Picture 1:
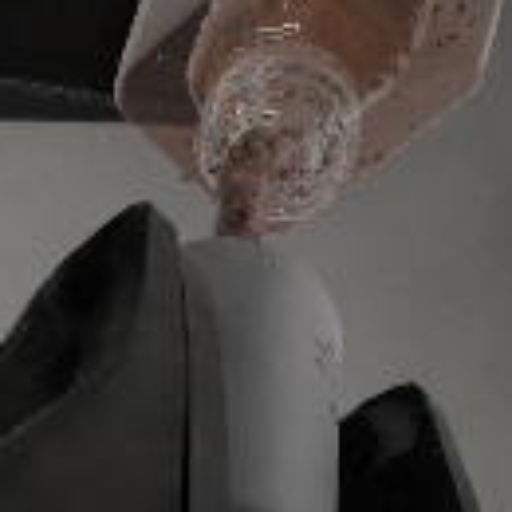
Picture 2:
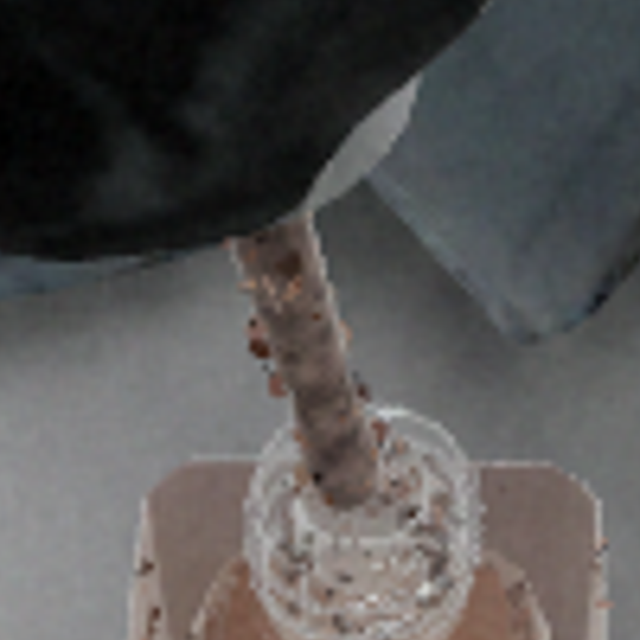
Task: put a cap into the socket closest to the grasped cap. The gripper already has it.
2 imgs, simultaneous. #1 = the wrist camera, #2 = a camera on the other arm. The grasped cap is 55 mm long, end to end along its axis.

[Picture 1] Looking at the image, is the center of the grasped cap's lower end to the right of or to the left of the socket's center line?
left
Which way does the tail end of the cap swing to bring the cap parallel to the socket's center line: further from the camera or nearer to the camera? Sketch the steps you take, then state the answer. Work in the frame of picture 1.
If it were straight, the cap would be seen about 35° from end-on
It's seen about 27° from end-on
Its tail end leans 35 - 27 = 8° nearer to the camera, so its leading end points further from the camera
Answer: further
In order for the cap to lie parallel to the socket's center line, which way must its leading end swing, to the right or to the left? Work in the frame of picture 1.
right
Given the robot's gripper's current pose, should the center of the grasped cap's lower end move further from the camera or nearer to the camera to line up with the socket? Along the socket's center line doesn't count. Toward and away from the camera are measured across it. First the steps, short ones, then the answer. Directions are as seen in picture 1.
Picture 1: leading end at (247, 160), socket at (270, 164)
Picture 2: leading end at (345, 487), socket at (360, 482)
Let g be the gap along the axis, d the offset away from picture 1's camera, and s the offset to the right in picture 1
s ≈ -1.7 mm
In picture 1 it looks 0.2 mm out along the axis: 0.57 g + 0.82 d + 0.01 s = 0.2
In picture 2 it looks -0.7 mm across the axis (right is positive): 0.88 d - 0.47 s = -0.7
Solving: g = 2.8 mm, d = -1.7 mm
Answer: further
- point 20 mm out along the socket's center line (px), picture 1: (224, 327)
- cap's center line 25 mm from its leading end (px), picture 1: (230, 334)
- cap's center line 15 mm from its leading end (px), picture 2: (276, 273)
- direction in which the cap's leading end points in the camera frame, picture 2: [0.17, 0.45, 0.88]
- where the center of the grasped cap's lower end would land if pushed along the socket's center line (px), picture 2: (346, 521)
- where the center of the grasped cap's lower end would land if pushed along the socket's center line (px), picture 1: (253, 139)
